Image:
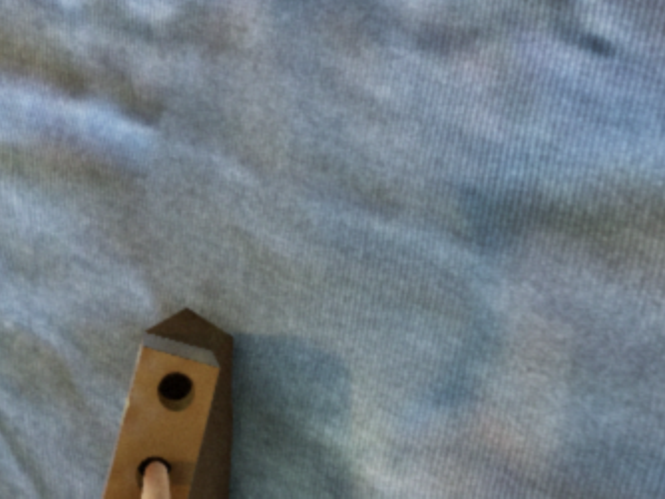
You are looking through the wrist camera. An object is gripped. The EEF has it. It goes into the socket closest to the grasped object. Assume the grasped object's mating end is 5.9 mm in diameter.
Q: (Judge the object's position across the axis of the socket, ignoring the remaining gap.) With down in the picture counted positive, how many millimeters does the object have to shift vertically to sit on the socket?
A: 1 mm
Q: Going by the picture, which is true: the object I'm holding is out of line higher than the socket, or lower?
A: higher
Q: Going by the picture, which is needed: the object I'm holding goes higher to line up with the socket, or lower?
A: lower
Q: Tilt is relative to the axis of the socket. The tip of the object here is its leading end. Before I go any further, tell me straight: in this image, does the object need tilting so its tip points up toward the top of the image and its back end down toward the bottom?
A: Yes
